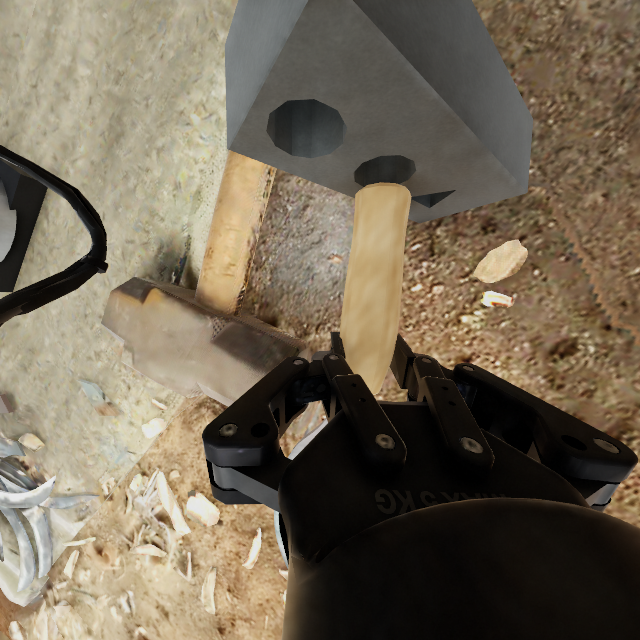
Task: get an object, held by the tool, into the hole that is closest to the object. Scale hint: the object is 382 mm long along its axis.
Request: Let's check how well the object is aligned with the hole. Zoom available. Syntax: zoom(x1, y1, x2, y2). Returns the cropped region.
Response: zoom(260, 70, 610, 420)
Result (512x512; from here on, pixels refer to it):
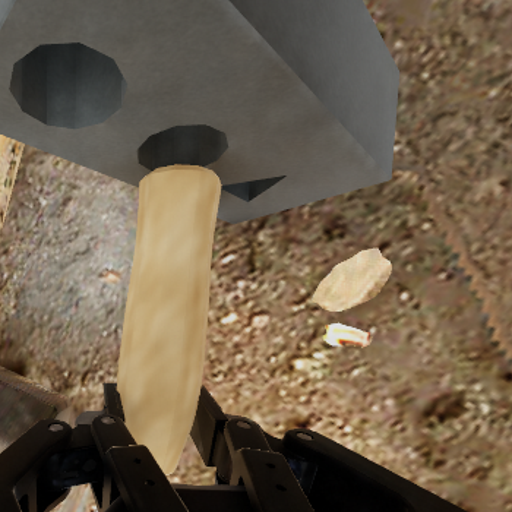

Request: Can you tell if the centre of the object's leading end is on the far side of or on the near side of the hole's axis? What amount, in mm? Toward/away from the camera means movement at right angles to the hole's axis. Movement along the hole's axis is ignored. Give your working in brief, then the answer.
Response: Leading end at (180, 178), hole at (180, 152)
Gap along the axis ≈ 7.6 mm
Pushed straight in, it lands at (180, 158)
Its miss has a component of 6.6 px to the far side
Scale that way ≈ 1.32 px/mm
Offset = 6.6 / 1.32 = 5.0 mm
So: far side, 5.0 mm

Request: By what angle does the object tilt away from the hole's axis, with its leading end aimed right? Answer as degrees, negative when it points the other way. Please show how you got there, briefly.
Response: Leading end at (180, 178)
50 mm back along its center line: (166, 302)
If it were straight, that would be at (176, 301)
The difference has a component of 9.9 px left
At about 2.4 px/mm, that's 9.9 / 2.4 = 4.1 mm
Its rear end leans asin(4.1 / 50) = 5° that way, so its leading end points right
So: 5

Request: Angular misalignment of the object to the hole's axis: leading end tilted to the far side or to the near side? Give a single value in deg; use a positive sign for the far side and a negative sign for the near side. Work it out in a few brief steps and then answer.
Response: If it were straight, the object would be seen about 66° from end-on
It's seen about 71° from end-on
Its rear end leans 71 - 66 = 5° to the far side, so its leading end points to the near side
So: -5
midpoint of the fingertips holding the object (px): (150, 401)
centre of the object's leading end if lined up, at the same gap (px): (180, 172)
